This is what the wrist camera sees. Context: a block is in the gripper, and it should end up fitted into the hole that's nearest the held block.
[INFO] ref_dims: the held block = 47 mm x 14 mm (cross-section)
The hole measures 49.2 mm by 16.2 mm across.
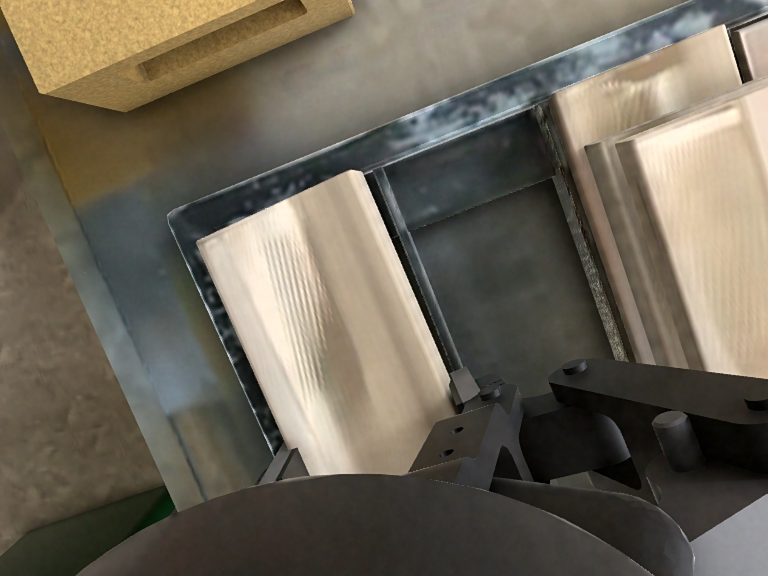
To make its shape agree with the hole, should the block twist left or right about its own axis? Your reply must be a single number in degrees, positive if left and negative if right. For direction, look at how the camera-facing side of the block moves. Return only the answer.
-6
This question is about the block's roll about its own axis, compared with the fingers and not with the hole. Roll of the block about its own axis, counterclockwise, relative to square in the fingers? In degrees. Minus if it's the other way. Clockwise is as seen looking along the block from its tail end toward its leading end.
10
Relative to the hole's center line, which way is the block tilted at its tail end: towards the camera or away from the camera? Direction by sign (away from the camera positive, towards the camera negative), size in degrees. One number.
-5
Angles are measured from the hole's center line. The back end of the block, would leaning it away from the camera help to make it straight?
Yes
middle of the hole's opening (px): [215, 42]
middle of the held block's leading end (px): [278, 206]
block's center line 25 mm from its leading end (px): [316, 291]
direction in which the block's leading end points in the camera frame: [-0.39, -0.92, -0.06]
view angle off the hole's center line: 73°
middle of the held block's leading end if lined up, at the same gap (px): [281, 205]
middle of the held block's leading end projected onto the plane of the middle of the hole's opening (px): [212, 43]
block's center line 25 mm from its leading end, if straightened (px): [314, 292]
